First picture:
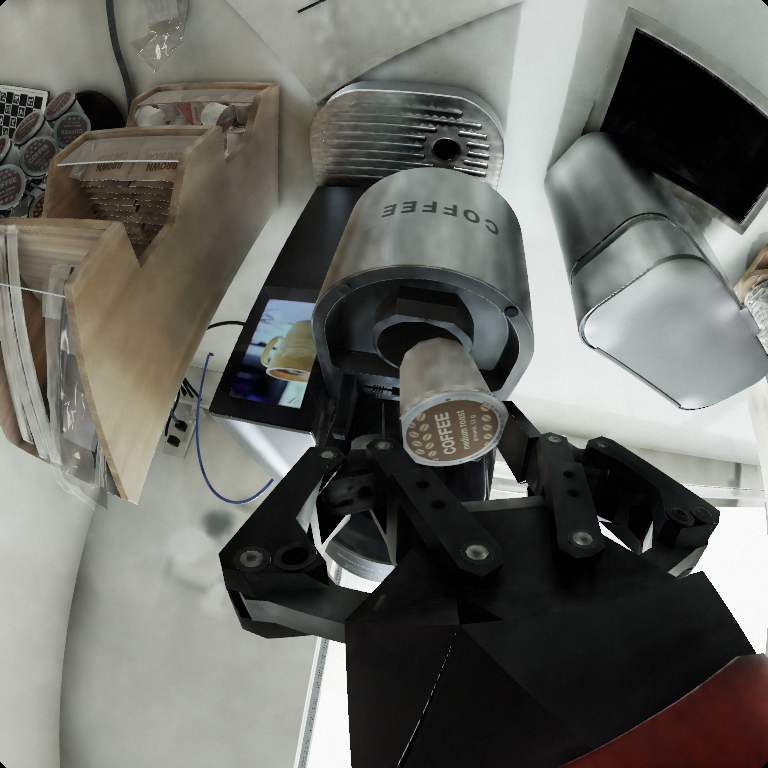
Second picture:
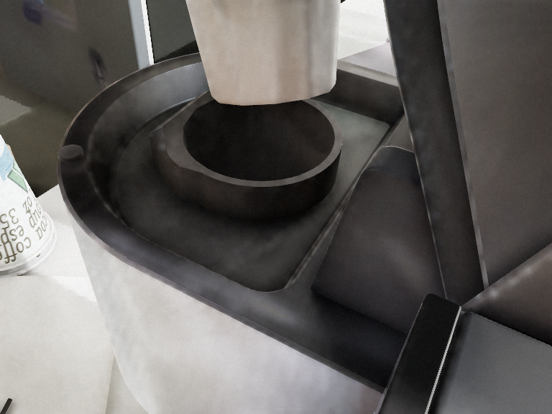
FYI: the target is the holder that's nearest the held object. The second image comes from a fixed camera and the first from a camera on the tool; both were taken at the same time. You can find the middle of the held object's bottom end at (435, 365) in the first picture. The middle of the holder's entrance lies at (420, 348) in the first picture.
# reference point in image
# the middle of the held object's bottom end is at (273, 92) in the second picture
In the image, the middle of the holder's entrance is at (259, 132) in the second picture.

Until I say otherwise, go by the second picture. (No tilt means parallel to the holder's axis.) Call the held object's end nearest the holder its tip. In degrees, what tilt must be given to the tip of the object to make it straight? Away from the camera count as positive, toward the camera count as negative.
+20°
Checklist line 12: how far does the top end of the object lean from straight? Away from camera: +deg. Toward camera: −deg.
20°
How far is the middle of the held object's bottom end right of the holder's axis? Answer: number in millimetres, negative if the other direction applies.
3.9
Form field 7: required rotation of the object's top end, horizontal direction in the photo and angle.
Right, 8°
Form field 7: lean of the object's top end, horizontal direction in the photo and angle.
Left, 8°
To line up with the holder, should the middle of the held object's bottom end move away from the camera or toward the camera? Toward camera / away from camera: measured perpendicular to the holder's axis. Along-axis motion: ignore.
toward
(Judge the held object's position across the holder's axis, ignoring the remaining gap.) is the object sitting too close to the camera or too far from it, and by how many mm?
too far from the camera, 8.0 mm
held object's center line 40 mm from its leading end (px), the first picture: (451, 425)
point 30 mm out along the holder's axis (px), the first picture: (413, 399)
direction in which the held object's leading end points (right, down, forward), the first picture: [-0.07, -0.69, 0.72]
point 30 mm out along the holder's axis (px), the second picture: (262, 37)
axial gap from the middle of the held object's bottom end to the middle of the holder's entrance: 9.2 mm
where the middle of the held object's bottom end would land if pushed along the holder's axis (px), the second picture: (272, 118)
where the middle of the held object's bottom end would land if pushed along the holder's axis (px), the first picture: (437, 350)
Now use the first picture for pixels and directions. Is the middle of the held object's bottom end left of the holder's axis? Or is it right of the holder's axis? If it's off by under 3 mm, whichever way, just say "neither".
right
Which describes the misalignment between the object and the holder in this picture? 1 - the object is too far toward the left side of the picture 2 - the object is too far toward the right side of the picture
2
